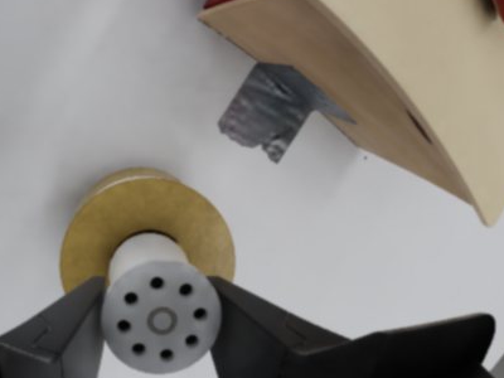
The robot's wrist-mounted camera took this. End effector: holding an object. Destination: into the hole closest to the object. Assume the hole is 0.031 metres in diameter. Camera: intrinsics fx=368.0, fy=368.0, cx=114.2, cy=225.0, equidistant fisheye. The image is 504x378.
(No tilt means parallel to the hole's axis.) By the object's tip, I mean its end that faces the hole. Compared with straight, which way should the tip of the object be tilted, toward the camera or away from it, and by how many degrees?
Toward the camera, 3°
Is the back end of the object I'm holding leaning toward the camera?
Yes.
